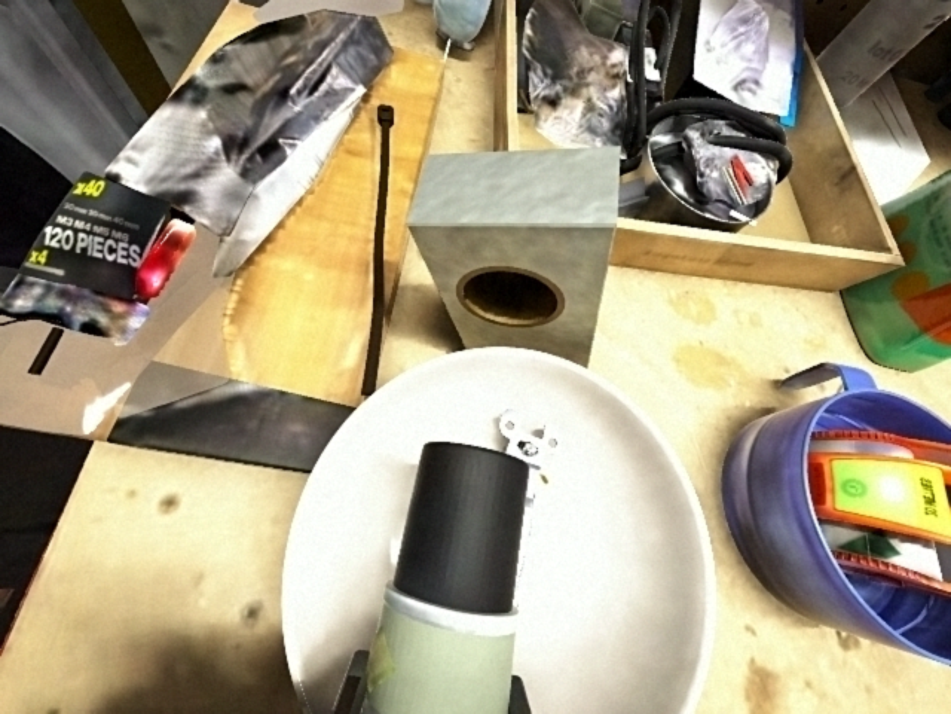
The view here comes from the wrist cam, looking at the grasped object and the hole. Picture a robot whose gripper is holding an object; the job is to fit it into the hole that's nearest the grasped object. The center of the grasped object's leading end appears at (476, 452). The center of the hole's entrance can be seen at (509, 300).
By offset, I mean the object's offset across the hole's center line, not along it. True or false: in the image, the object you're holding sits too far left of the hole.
True

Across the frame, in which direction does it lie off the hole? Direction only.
left

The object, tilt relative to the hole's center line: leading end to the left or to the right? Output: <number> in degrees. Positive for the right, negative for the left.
0.0

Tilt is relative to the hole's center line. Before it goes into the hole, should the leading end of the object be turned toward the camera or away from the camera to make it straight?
away

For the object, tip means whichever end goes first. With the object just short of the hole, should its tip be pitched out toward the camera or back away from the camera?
Back away from the camera

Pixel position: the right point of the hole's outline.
(557, 308)

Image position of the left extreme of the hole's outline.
(461, 292)

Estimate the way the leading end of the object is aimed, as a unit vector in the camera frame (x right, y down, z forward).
[0.18, -0.92, 0.34]

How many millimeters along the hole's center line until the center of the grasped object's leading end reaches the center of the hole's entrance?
56 mm

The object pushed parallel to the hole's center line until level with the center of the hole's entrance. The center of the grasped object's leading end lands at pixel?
(503, 299)

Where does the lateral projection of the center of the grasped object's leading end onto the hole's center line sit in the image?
(483, 453)
